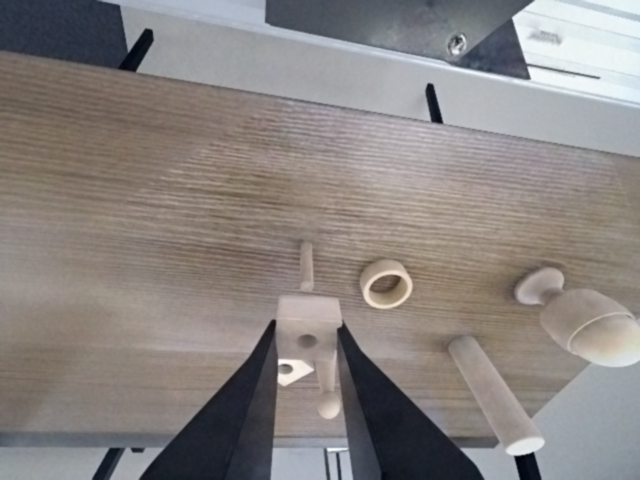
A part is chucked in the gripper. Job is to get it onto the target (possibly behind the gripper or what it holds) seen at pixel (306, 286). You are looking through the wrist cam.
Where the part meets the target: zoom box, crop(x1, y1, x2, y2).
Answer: crop(260, 250, 370, 360)
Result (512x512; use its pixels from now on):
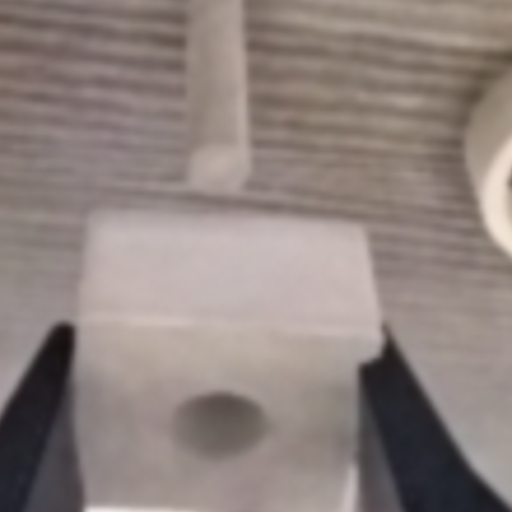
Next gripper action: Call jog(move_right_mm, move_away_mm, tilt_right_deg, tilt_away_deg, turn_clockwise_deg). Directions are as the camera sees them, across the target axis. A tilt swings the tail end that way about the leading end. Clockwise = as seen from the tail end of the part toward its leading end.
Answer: jog(0.2, 0.4, -1, -1, 0)
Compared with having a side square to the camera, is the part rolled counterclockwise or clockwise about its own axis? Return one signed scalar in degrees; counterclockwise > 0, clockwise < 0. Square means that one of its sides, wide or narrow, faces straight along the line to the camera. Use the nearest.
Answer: -8
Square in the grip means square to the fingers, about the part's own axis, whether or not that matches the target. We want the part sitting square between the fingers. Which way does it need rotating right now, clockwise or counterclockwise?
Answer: It needs rotating counterclockwise, by 10°.
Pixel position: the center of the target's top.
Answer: (217, 171)
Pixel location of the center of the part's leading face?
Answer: (216, 309)
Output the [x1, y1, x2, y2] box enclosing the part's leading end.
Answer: [74, 204, 369, 400]
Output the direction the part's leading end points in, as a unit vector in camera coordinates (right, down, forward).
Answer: [-0.07, -0.50, 0.87]
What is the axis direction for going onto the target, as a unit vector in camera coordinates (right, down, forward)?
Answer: [-0.05, -0.48, 0.87]
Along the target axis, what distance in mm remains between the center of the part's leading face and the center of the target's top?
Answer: 24.3 mm
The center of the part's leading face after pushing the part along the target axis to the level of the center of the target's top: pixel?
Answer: (215, 169)
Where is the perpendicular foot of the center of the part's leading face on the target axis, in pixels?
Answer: (218, 311)
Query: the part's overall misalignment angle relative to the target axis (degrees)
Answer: 1
